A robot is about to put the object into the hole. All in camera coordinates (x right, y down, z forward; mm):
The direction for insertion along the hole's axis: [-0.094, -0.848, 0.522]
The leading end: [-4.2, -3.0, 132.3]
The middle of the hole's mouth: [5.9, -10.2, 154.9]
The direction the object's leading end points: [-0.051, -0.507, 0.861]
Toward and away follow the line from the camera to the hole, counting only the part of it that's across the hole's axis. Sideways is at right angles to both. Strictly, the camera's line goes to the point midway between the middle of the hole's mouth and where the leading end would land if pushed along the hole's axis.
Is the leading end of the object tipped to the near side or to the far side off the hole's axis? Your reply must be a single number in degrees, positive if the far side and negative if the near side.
27.9

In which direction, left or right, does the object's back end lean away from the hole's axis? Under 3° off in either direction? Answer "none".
none

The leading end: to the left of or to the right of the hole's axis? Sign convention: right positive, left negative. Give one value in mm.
-11

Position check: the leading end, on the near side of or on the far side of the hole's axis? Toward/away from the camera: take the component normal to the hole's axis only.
near side
